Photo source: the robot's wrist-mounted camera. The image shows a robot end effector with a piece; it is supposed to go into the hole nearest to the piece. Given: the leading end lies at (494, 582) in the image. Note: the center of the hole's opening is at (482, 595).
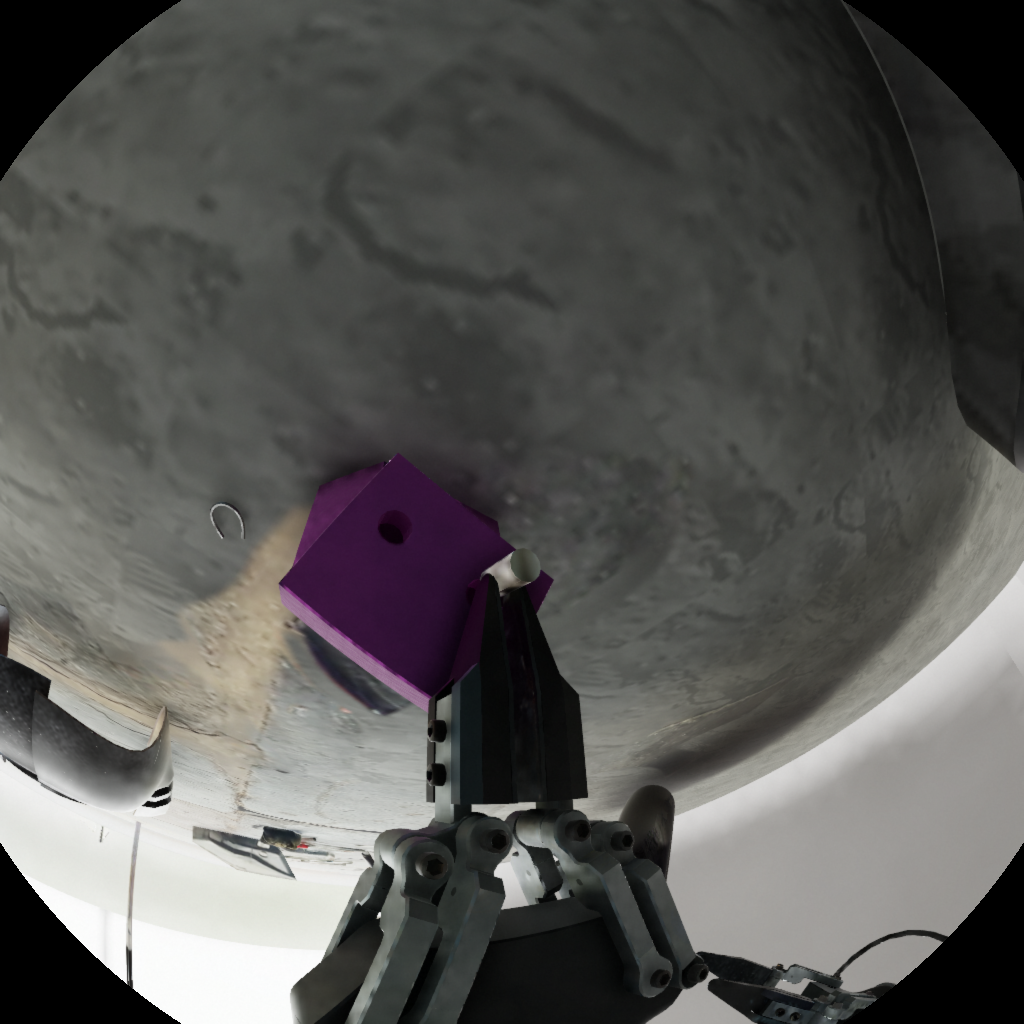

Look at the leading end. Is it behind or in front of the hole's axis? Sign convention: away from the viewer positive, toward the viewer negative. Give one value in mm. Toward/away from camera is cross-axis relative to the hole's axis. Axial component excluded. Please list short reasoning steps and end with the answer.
Leading end at (494, 582), hole at (482, 595)
Gap along the axis ≈ 4.2 mm
Pushed straight in, it lands at (487, 586)
Its miss has a component of 9.5 px away from the viewer
Scale that way ≈ 2.99 px/mm
Offset = 9.5 / 2.99 = 3.2 mm
Final answer: 3.2

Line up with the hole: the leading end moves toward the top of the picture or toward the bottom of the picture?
Down

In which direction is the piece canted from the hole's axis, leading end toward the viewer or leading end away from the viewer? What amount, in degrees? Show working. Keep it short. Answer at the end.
Leading end at (494, 582)
10 mm back along its center line: (511, 573)
If it were straight, that would be at (510, 573)
The difference has a component of 0.7 px away from the viewer
At about 3.16 px/mm, that's 0.7 / 3.16 = 0.2 mm
Its tail end leans asin(0.2 / 10) = 1° that way, so its leading end points toward the viewer
Final answer: 1 degree toward

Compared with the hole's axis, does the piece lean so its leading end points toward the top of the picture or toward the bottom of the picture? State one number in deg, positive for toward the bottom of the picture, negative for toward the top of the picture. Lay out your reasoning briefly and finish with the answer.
Leading end at (494, 582)
10 mm back along its center line: (511, 573)
If it were straight, that would be at (510, 573)
The difference has a component of 0.4 px toward the top of the picture
At about 3.73 px/mm, that's 0.4 / 3.73 = 0.1 mm
Its tail end leans asin(0.1 / 10) = 1° that way, so its leading end points toward the bottom of the picture
Final answer: 1
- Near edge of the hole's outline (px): (467, 602)
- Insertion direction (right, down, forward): [-0.47, 0.38, 0.80]
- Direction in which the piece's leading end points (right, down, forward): [-0.49, 0.39, 0.78]
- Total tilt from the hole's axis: 1 degree
